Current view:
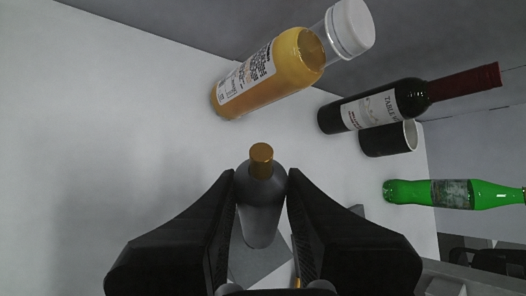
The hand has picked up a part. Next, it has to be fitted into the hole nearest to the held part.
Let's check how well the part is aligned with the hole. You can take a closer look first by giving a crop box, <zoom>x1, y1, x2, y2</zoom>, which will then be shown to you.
<zoom>210, 160, 310, 260</zoom>
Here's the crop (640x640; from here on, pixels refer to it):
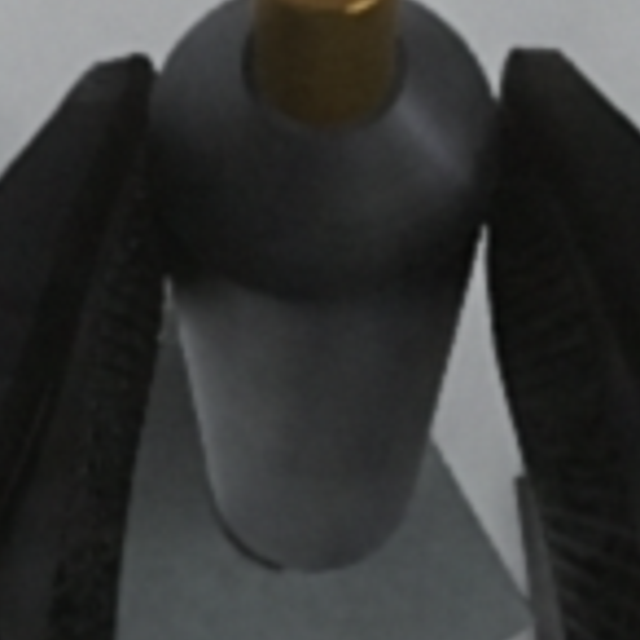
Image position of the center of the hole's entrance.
x=295, y=470
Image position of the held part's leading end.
x=314, y=462
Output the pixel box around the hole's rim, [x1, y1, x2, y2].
[204, 375, 385, 571]
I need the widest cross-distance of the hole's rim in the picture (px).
196 px
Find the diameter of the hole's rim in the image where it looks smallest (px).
181 px
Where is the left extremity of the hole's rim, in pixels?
x=204, y=470
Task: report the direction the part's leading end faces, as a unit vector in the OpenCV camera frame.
[-0.02, 0.58, 0.82]
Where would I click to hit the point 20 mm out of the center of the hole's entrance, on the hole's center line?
x=299, y=457
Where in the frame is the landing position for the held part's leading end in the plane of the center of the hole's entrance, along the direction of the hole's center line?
x=304, y=485
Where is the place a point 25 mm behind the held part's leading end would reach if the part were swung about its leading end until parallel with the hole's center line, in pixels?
x=322, y=440
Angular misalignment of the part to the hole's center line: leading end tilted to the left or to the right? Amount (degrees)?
right, 2 degrees
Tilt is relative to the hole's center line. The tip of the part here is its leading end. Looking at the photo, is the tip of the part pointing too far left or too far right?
It's pointing too far right.
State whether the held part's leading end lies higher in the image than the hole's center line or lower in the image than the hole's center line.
lower
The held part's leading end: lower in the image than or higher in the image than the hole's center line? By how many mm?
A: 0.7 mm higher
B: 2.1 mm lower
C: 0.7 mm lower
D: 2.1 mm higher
B
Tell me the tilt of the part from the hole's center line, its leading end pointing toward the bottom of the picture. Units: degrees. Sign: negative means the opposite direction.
+9
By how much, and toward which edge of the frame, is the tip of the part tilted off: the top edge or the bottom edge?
9° toward the bottom edge
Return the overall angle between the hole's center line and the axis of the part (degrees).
9 degrees
